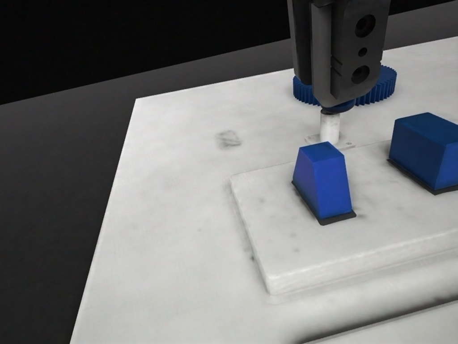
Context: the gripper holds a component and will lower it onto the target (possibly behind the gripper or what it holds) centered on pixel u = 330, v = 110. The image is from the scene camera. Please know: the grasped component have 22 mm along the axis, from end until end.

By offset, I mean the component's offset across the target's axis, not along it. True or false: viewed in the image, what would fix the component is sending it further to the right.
False
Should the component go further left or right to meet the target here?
left
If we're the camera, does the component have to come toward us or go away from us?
toward us
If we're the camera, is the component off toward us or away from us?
away from us
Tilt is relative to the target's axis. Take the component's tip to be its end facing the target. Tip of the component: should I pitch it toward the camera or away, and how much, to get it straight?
Toward, 15°
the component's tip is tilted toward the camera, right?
no
